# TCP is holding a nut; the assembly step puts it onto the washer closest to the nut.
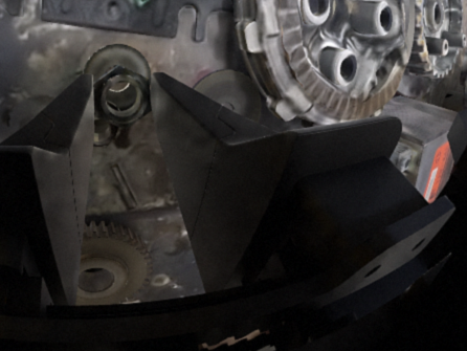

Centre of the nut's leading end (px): (120, 95)
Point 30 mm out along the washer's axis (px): (132, 95)
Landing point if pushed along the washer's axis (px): (114, 86)
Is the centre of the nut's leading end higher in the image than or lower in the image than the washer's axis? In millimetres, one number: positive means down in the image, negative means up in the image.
3
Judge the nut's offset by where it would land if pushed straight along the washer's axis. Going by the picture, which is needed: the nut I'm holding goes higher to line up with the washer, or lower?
higher
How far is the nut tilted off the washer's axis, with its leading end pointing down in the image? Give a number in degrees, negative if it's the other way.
4.6
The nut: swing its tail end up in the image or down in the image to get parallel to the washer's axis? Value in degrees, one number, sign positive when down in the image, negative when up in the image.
4.6
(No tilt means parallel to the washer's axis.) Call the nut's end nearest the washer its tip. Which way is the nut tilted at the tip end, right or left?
Right
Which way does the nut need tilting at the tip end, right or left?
Left
